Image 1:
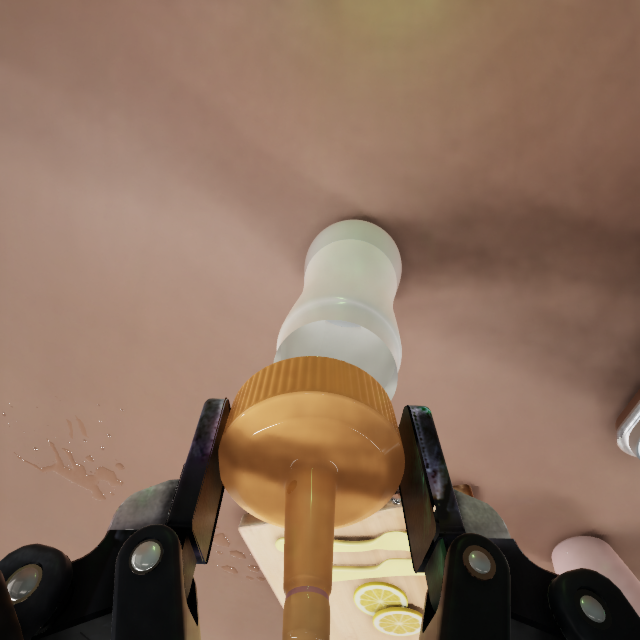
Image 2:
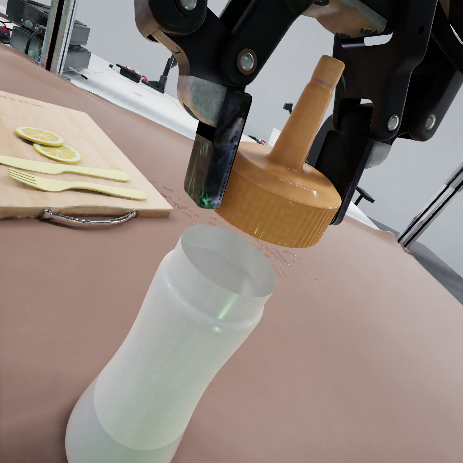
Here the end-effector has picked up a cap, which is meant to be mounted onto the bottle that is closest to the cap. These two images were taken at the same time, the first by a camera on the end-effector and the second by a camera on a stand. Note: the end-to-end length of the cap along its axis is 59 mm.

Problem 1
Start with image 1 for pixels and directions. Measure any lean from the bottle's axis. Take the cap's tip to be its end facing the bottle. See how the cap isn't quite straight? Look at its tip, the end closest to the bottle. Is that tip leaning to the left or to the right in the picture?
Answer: Left
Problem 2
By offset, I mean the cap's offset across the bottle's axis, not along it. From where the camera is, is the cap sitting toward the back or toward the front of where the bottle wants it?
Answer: back
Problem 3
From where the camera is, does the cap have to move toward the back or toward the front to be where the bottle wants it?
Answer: front
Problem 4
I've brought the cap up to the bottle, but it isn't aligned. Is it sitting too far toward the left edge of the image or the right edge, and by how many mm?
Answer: The left edge, 4.1 mm
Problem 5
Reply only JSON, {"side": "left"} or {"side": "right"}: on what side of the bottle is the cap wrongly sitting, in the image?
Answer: {"side": "left"}
